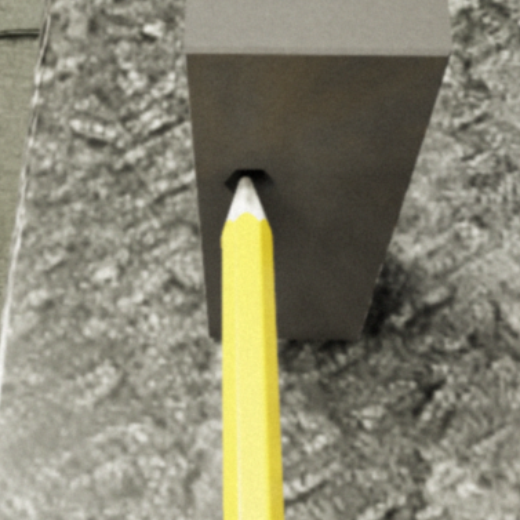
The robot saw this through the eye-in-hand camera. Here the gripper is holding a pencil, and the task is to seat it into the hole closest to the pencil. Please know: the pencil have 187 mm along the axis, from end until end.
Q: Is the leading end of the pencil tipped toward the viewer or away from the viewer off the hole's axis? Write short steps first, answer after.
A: If it were straight, the pencil would be seen about 54° from end-on
It's seen about 45° from end-on
Its back end leans 54 - 45 = 9° toward the viewer, so its leading end points away from the viewer
=> away

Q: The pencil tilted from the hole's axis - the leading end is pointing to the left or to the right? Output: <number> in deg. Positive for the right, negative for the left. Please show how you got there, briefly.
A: Leading end at [245, 179]
50 mm back along its center line: [252, 464]
If it were straight, that would be at [240, 484]
The difference has a component of 11.6 px to the right
At about 7.45 px/mm, that's 11.6 / 7.45 = 1.6 mm
Its back end leans asin(1.6 / 50) = 2° that way, so its leading end points to the left
=> -2

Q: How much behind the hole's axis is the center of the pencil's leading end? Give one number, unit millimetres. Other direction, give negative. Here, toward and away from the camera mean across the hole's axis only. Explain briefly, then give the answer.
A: Leading end at [245, 179], hole at [250, 184]
Gap along the axis ≈ 1.2 mm
Pushed straight in, it lands at [245, 173]
Its miss has a component of 10.6 px toward the viewer
Scale that way ≈ 3.83 px/mm
Offset = 10.6 / 3.83 = 2.8 mm
=> -2.8

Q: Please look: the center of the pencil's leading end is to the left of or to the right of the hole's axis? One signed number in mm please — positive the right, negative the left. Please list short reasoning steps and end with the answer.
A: Leading end at [245, 179], hole at [250, 184]
Gap along the axis ≈ 1.2 mm
Pushed straight in, it lands at [245, 173]
Its miss has a component of 4.5 px to the left
Scale that way ≈ 6.21 px/mm
Offset = 4.5 / 6.21 = 0.7 mm
=> -0.7

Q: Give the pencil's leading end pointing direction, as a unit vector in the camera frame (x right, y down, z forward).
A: [-0.01, -0.88, 0.47]

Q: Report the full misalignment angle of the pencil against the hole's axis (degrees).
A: 9°
